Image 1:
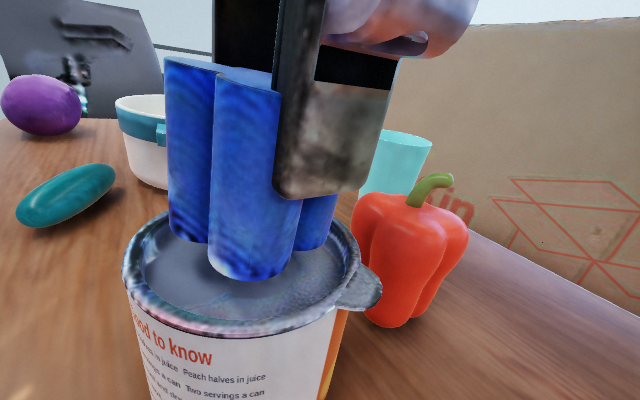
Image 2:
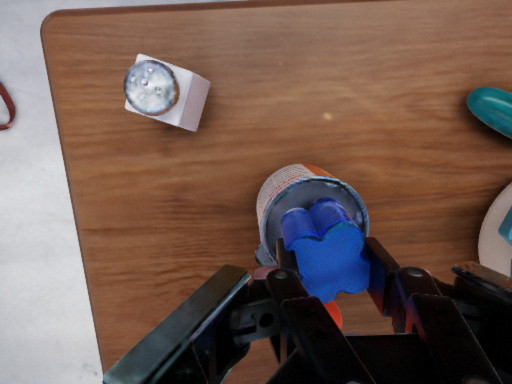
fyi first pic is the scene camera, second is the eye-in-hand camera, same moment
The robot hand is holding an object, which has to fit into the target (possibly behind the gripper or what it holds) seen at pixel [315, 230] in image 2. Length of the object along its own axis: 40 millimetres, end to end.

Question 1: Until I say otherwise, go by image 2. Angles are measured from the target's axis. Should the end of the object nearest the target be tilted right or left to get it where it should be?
left
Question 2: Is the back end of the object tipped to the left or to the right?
left
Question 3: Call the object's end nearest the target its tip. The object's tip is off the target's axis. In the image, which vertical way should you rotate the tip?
Down
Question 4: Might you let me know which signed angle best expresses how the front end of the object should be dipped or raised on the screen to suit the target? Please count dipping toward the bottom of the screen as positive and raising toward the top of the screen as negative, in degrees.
+3°
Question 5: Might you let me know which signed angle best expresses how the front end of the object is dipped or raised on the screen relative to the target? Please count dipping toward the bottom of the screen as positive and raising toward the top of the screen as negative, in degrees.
-3°
